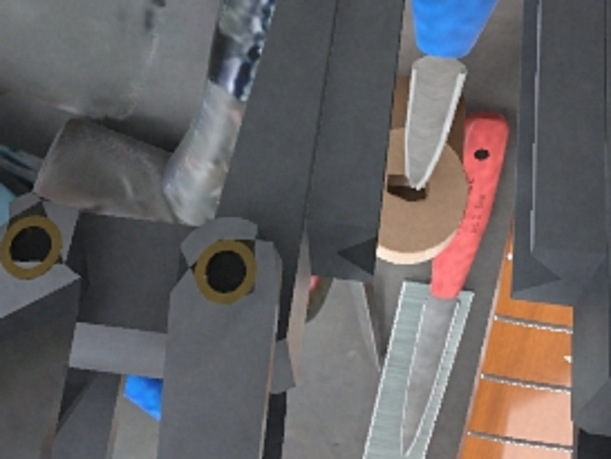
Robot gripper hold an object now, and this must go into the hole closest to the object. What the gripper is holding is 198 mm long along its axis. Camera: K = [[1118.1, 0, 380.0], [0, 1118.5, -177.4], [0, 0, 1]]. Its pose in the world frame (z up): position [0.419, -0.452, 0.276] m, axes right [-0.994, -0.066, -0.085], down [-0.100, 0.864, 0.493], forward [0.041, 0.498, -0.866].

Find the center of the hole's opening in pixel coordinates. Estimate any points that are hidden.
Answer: (407, 188)
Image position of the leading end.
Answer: (415, 186)
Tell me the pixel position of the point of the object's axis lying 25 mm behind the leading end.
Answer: (420, 162)
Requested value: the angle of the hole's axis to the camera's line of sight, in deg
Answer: 10
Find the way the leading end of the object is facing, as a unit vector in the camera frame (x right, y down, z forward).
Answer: [-0.02, 0.52, 0.85]
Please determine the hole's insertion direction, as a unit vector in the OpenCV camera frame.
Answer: [-0.01, 0.47, 0.88]
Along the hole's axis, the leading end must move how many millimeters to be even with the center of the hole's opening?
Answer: Hard to tell when looking along the axis: probably 0 to 31 mm. A look from the side would help.
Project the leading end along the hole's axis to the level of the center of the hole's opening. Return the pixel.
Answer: (415, 189)
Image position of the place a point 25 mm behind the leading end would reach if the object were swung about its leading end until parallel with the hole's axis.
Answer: (419, 168)
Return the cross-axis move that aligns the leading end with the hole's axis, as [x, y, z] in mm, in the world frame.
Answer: [2.1, -0.1, -0.1]
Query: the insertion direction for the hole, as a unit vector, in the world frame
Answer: [0.00, 0.85, -0.53]
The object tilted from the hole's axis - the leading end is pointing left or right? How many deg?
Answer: 1 deg left
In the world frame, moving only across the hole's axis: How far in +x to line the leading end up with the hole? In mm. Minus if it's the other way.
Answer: 2.1
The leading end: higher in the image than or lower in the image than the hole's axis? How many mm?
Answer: 0.3 mm lower
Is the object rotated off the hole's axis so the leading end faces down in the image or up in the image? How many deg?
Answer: 3 deg down
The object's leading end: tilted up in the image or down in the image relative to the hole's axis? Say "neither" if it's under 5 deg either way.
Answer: neither
